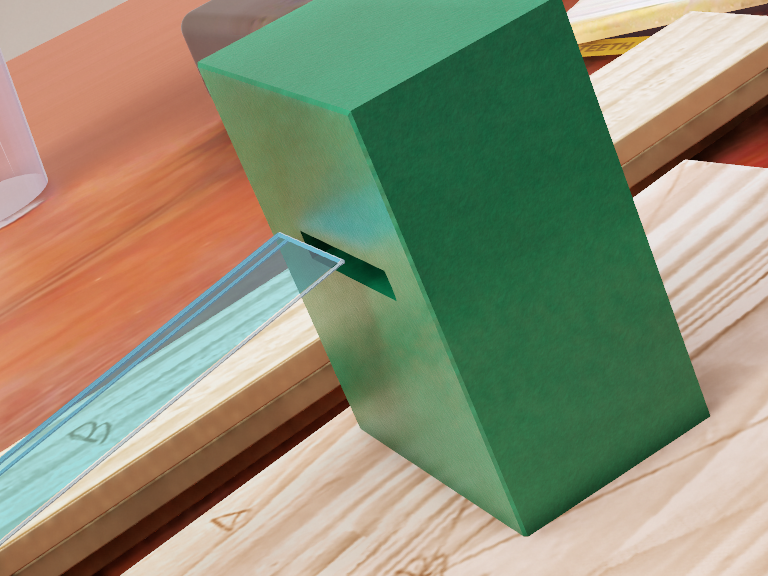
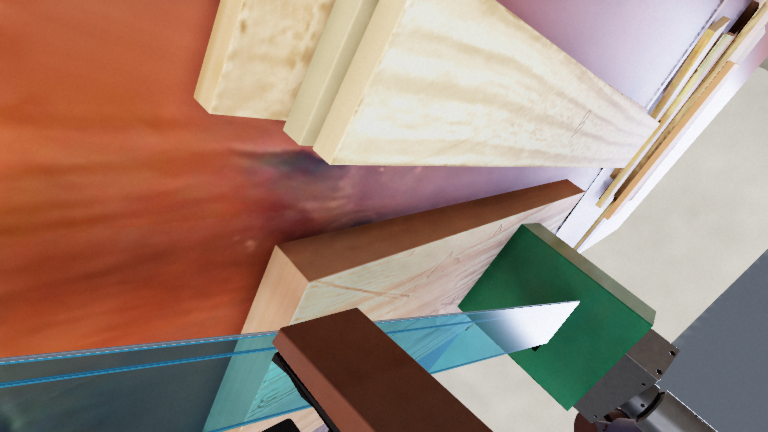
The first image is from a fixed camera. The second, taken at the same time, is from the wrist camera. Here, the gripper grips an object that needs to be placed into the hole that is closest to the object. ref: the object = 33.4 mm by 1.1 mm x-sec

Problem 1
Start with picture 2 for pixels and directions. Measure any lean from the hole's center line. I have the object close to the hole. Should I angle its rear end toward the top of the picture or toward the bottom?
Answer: Bottom

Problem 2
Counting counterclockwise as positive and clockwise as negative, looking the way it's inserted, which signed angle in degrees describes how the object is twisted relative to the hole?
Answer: 3°

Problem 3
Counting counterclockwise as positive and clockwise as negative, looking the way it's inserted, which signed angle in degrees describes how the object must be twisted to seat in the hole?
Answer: -3°

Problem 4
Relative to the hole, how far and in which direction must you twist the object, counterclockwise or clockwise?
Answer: Twist it 3° clockwise.

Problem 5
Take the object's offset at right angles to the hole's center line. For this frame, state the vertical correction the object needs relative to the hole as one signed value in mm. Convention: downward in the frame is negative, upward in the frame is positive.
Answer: -4.0 mm

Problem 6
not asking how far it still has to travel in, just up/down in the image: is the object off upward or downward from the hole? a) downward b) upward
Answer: b

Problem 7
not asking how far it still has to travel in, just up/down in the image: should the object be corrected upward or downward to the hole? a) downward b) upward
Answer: a

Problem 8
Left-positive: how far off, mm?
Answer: -7.9 mm

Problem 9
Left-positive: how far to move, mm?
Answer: 7.9 mm

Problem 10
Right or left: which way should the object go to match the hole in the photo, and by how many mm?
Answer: Left, 7.9 mm

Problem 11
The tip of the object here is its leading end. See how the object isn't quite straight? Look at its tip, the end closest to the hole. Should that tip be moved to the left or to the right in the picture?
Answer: Left
